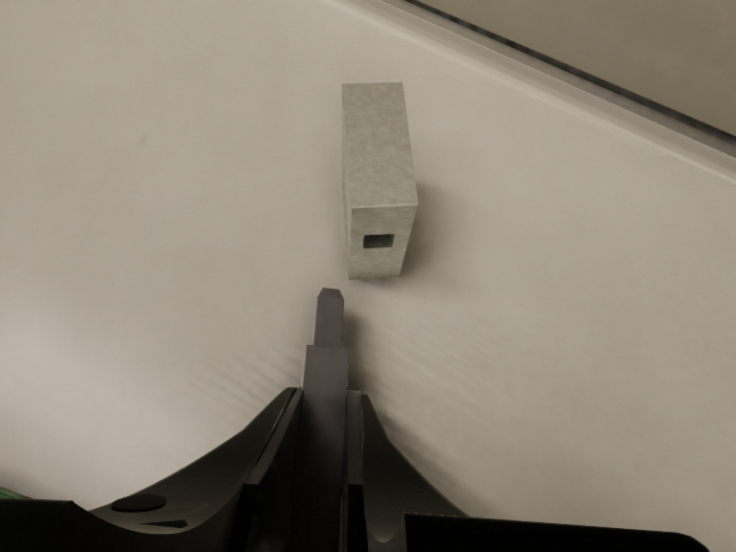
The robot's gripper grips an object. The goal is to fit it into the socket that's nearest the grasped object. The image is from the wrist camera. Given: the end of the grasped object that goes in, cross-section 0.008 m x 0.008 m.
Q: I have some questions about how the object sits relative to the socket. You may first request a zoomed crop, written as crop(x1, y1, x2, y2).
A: crop(220, 220, 430, 430)
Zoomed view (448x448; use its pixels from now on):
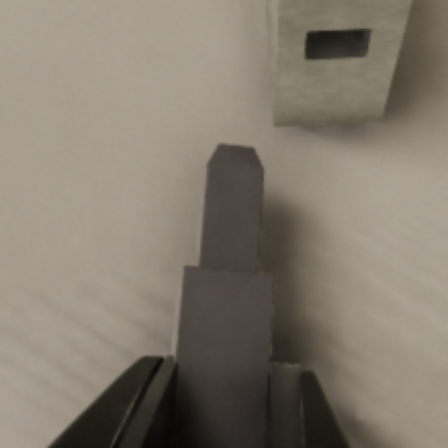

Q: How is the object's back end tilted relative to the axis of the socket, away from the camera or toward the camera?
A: Toward

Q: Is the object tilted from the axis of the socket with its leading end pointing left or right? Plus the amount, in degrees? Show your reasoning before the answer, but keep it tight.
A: Leading end at (234, 152)
30 mm back along its center line: (219, 356)
If it were straight, that would be at (245, 362)
The difference has a component of 24.5 px left
At about 7.6 px/mm, that's 24.5 / 7.6 = 3.2 mm
Its back end leans asin(3.2 / 30) = 6° that way, so its leading end points right
Final answer: Right, 6 degrees

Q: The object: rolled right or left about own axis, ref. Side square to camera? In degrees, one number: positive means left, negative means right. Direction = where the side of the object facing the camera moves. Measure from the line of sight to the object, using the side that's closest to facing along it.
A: -5

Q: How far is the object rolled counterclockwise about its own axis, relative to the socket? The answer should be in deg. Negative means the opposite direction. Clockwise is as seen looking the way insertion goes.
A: -8

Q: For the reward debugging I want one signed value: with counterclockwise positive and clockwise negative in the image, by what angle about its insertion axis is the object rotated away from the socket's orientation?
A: -8°

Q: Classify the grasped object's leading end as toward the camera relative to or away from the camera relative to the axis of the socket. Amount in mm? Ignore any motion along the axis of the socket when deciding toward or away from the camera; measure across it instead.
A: Away, 11.4 mm

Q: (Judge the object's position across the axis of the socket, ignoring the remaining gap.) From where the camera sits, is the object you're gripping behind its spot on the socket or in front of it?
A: Behind
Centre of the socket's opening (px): (337, 44)
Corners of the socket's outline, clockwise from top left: (306, 31), (372, 28), (366, 57), (304, 60)
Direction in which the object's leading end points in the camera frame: [0.03, -0.88, 0.48]
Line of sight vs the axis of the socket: 64 degrees
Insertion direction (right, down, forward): [-0.08, -0.92, 0.38]
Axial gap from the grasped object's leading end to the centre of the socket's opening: 10.3 mm
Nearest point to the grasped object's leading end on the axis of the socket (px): (343, 113)
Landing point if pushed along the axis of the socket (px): (231, 86)
